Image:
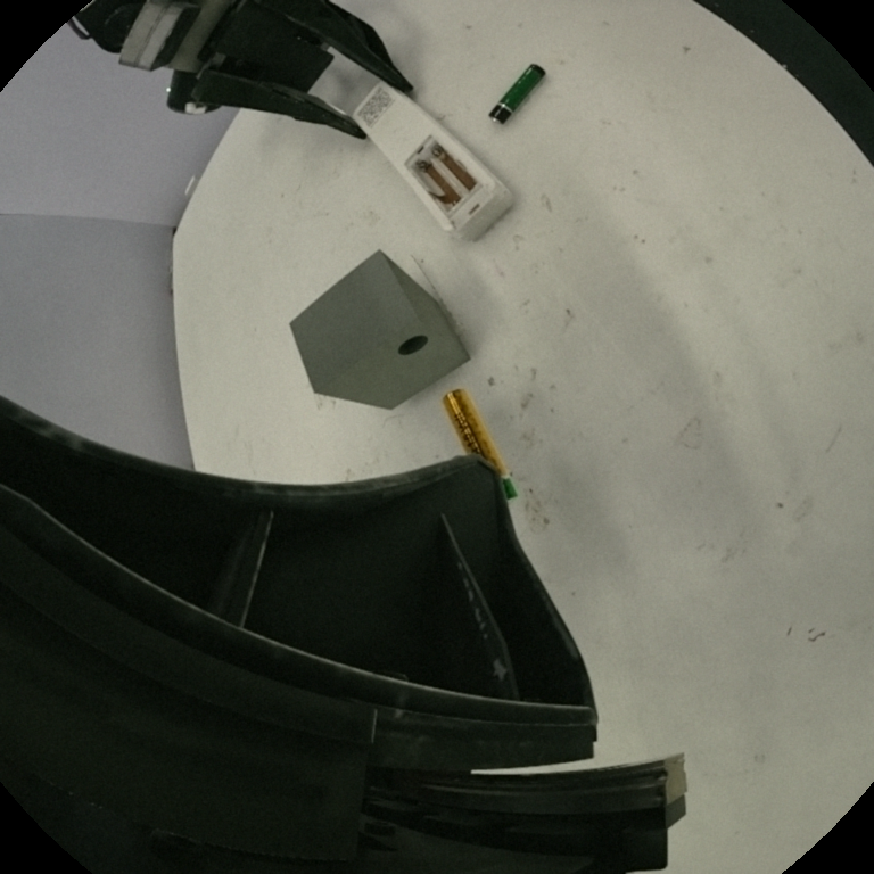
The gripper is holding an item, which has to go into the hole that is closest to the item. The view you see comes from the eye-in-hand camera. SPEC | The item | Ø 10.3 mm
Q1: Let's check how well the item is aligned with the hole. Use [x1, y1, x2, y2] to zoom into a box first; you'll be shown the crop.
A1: [350, 300, 590, 540]
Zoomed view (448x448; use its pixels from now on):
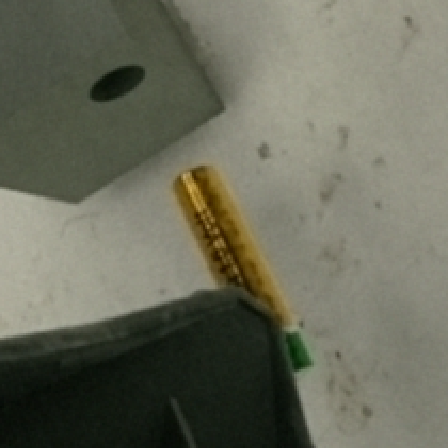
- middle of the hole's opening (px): [117, 84]
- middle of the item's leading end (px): [193, 179]
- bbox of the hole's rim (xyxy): [89, 65, 145, 102]
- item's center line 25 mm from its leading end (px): [248, 291]
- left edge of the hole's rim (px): [89, 98]
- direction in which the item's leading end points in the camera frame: [-0.37, -0.85, 0.38]
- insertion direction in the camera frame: [-0.43, -0.87, 0.22]
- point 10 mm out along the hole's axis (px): [137, 122]
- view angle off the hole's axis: 63°
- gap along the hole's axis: 0.028 m
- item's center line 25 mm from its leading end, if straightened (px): [253, 293]
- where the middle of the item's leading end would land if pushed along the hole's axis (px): [134, 67]
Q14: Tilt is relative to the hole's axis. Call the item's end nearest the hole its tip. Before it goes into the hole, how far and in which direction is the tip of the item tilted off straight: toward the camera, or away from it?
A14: 10° away from the camera
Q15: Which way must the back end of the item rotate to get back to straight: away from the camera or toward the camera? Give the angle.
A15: Away from the camera, 10°
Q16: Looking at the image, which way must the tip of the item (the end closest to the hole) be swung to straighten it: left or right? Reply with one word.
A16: left
